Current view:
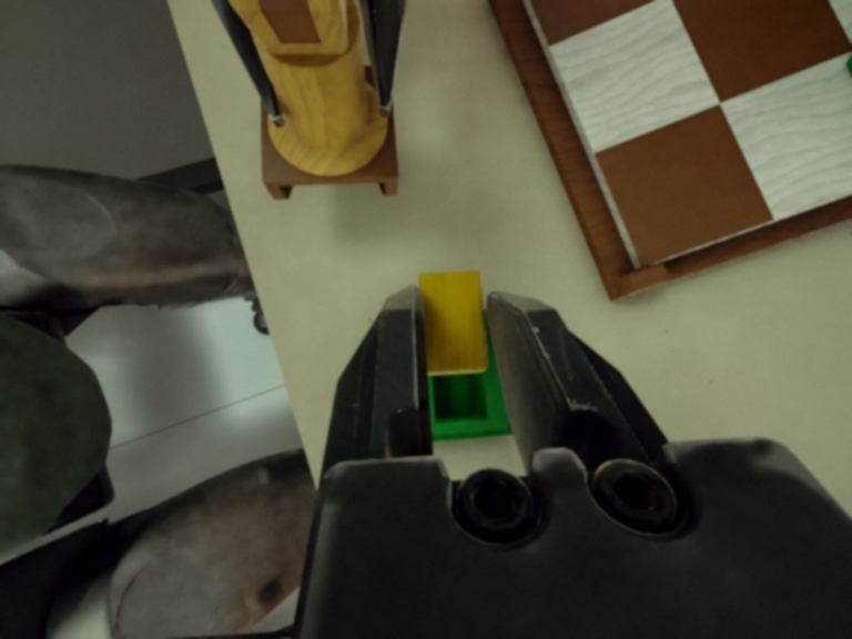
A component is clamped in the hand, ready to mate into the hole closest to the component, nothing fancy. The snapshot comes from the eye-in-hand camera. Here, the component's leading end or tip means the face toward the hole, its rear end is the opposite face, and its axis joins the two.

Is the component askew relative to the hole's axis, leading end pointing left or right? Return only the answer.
Right
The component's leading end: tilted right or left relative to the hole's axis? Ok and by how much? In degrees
5° right
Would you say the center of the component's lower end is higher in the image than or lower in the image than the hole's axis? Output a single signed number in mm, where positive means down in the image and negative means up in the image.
-14
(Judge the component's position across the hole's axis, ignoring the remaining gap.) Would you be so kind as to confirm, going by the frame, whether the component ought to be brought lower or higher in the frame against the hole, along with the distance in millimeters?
Lower, 14 mm
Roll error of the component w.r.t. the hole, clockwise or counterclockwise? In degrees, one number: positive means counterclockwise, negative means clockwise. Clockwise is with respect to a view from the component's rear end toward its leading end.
-1
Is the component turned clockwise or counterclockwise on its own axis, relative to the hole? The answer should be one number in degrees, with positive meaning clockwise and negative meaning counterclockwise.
1
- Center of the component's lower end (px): x=450, y=328
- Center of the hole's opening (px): x=458, y=379
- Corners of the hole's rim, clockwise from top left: x=428, y=339, x=480, y=336, x=488, y=419, x=434, y=424
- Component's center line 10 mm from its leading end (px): x=452, y=322
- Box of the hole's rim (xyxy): [428, 336, 488, 424]
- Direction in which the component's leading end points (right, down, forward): [0.01, 0.17, 0.99]
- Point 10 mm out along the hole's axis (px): x=463, y=378
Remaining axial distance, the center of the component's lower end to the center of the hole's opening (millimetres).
Hard to tell when looking along the axis: probably 16 to 31 mm. A look from the side would settle it.
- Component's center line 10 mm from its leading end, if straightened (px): x=455, y=323
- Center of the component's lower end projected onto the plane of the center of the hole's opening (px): x=441, y=336
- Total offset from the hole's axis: 15 mm
